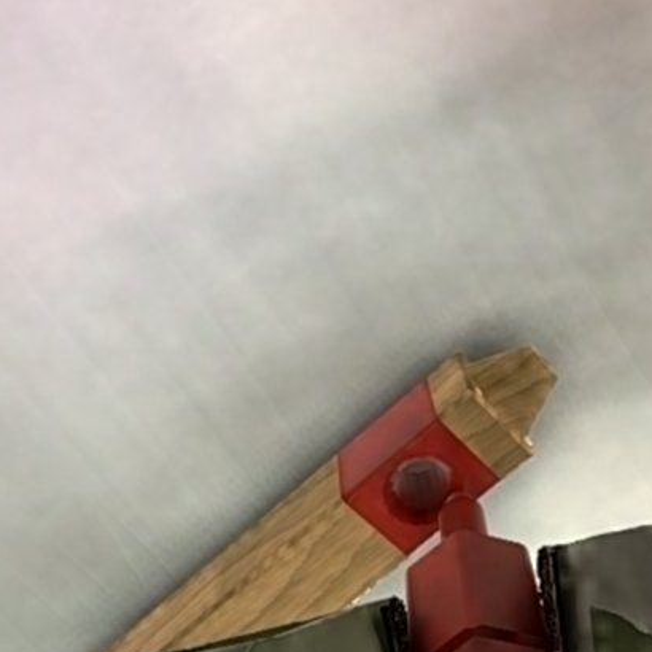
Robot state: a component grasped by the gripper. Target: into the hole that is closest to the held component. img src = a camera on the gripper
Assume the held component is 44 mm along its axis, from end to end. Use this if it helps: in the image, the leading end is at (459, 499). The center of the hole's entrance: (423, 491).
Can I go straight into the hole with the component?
No. Tilt the component's back end 3.5 degrees right, pivoting on its leading end. Move the component 5.0 mm left and 1.1 mm closer to the camera. Then slide it straight in.
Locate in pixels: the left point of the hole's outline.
(387, 500)
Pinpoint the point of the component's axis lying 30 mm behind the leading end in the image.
(477, 618)
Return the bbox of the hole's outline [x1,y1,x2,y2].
[386, 458, 460, 522]
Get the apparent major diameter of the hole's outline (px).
74 px
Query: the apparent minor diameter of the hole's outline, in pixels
63 px
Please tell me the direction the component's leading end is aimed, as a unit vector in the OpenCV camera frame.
[-0.16, -0.46, 0.87]
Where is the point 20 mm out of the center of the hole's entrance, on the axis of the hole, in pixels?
(438, 561)
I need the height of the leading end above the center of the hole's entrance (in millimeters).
3.3 mm
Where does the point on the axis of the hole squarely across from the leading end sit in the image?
(425, 501)
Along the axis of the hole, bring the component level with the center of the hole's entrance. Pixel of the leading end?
(456, 488)
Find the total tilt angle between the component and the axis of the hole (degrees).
3.6 degrees
